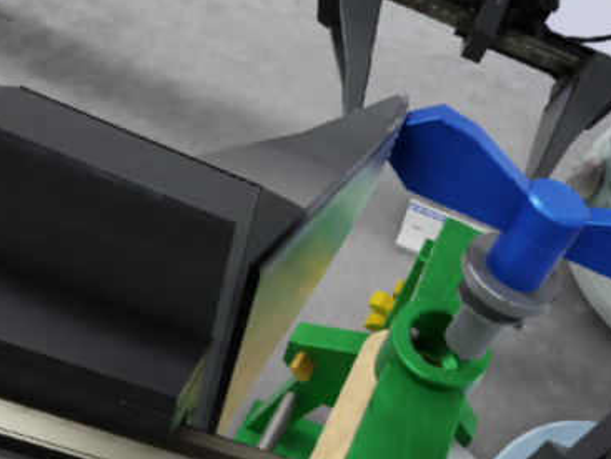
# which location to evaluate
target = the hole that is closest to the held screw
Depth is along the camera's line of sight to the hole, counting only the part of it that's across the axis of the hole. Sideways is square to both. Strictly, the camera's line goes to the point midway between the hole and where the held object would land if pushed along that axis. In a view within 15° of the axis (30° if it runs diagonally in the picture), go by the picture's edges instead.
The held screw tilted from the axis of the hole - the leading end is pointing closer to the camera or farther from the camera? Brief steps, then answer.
If it were straight, the held screw would be seen about 41° from end-on
It's seen about 44° from end-on
Its top leans 44 - 41 = 3° farther from the camera, so its leading end points closer to the camera
Final answer: Closer
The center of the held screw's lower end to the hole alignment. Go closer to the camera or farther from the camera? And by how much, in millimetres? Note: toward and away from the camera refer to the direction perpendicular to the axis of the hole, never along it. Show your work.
Leading end at (463, 344), hole at (443, 337)
Gap along the axis ≈ 10.8 mm
Pushed straight in, it lands at (449, 365)
Its miss has a component of 20.6 px closer to the camera
Scale that way ≈ 2.81 px/mm
Offset = 20.6 / 2.81 = 7.3 mm
Final answer: Farther, 7.3 mm
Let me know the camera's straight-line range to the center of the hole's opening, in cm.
17.5 cm
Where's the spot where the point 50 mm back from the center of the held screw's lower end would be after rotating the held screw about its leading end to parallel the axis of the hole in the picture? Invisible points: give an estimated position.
(551, 214)
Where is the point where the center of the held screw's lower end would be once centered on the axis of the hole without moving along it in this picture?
(457, 315)
